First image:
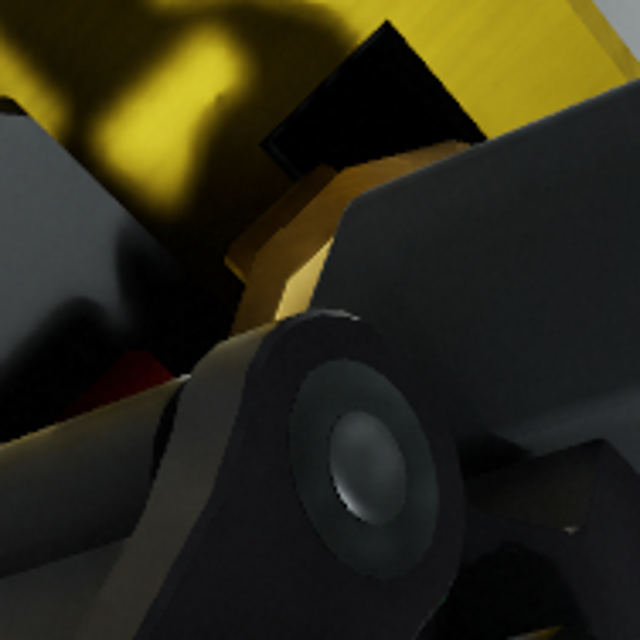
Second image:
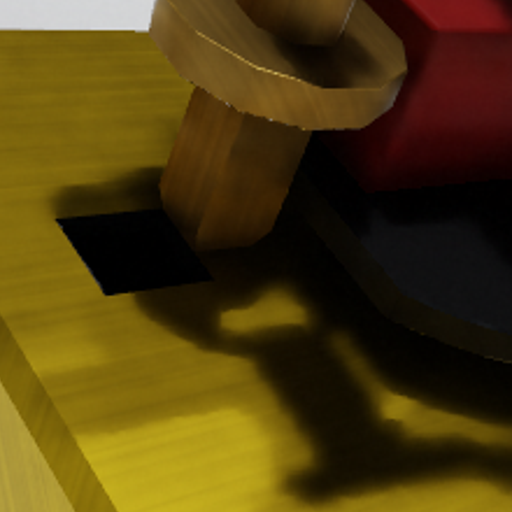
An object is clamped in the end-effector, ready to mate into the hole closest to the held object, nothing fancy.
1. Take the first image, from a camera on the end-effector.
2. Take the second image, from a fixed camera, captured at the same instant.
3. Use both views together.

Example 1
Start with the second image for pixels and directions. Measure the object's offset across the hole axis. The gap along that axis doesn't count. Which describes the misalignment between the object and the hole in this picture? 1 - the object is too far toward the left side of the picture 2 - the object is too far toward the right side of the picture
2
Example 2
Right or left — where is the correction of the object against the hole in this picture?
Left
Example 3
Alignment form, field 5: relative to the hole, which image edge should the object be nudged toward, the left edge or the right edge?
Left edge
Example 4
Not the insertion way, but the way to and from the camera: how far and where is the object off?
6 mm too far from the camera
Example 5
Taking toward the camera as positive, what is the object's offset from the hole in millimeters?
-6 mm
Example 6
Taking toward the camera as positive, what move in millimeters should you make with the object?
6 mm
